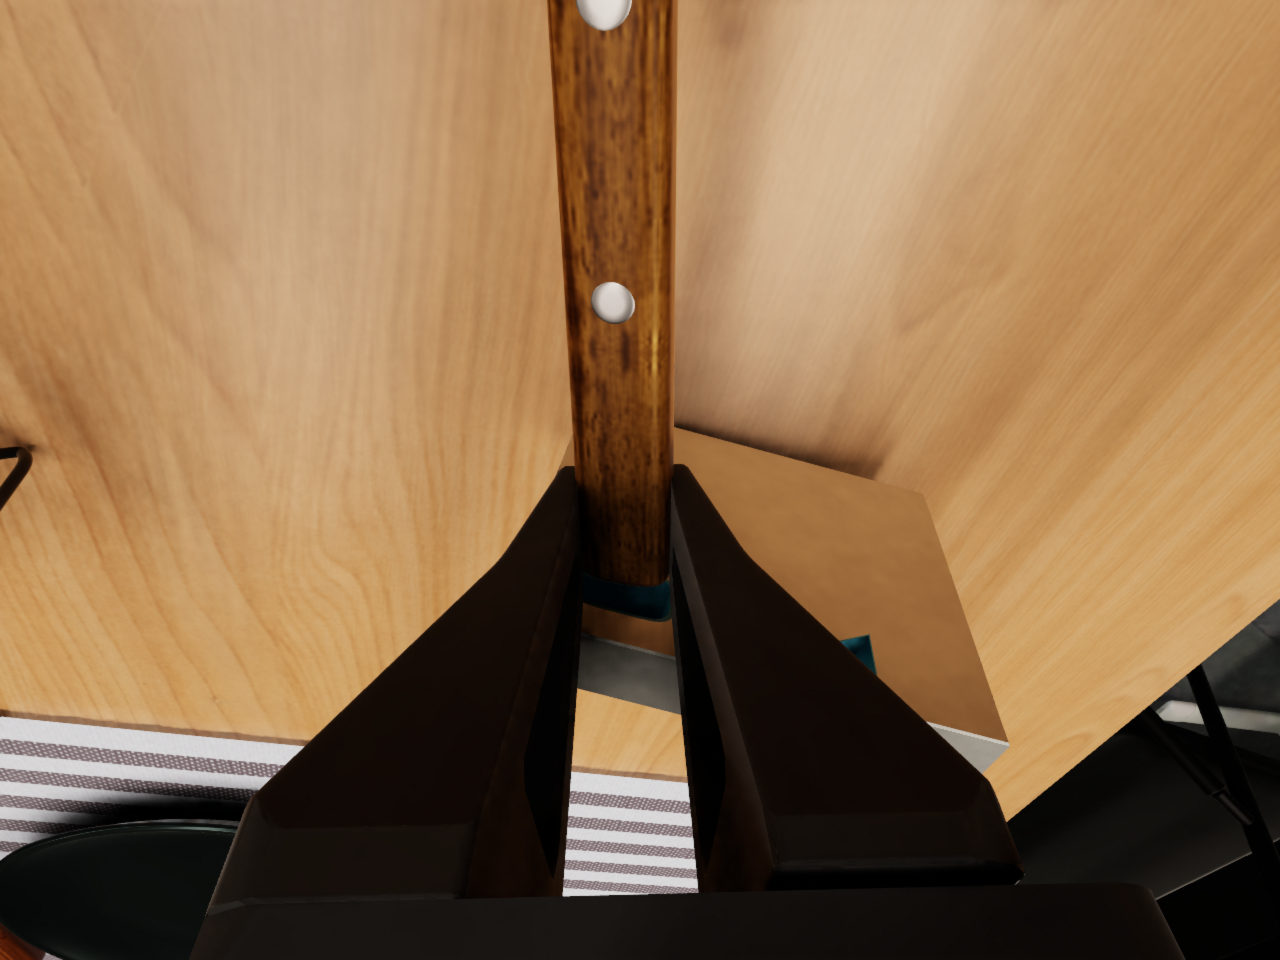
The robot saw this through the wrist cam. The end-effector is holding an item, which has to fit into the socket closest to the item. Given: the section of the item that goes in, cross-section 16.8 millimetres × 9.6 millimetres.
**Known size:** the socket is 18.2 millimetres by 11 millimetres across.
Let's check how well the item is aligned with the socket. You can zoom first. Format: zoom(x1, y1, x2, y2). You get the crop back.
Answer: zoom(420, 370, 750, 700)
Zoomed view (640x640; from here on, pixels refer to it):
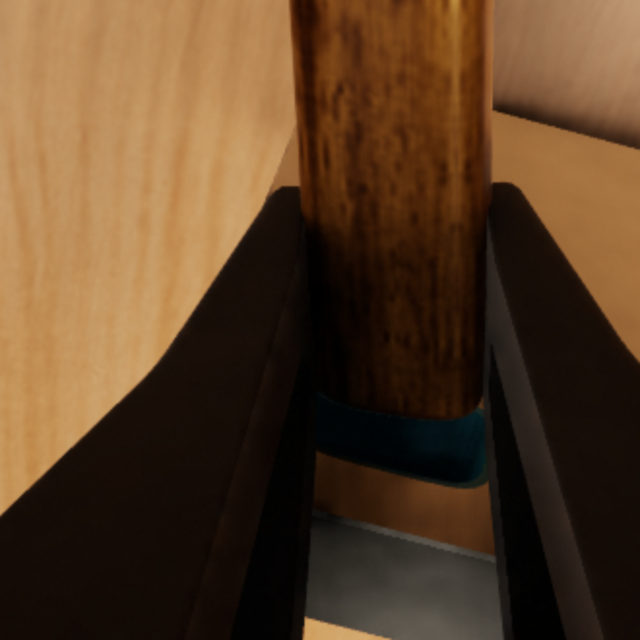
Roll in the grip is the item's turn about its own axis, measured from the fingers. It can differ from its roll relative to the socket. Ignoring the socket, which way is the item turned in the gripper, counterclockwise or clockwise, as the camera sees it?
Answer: It's turned clockwise in the gripper.
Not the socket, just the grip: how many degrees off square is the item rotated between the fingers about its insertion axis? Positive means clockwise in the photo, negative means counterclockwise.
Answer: 12.5°
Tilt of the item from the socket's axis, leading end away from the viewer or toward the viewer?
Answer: Away
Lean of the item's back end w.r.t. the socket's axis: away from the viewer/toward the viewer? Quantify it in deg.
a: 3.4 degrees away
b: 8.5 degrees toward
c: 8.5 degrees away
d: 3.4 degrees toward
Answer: d
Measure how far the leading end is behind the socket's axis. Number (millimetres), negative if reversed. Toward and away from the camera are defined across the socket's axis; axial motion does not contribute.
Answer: 1.7
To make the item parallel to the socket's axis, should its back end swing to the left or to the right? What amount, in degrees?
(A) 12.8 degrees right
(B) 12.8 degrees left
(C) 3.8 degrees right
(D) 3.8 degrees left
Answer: A
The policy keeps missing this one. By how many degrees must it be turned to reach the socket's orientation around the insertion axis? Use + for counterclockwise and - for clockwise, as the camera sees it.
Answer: 3.4°
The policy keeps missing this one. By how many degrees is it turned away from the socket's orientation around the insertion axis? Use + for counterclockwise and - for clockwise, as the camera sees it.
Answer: -3.4°
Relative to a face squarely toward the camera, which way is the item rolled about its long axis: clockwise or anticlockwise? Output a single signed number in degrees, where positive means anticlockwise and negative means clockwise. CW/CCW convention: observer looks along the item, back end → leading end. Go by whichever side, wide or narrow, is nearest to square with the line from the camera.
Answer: -13.2
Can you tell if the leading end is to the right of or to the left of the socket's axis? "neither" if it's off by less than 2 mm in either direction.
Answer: neither
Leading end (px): (402, 394)
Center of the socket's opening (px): (397, 426)
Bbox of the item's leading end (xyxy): [327, 360, 475, 431]
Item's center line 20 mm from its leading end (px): (397, 238)
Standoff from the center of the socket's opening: 2.7 mm
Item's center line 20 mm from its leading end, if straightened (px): (448, 241)
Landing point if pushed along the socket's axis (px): (396, 413)
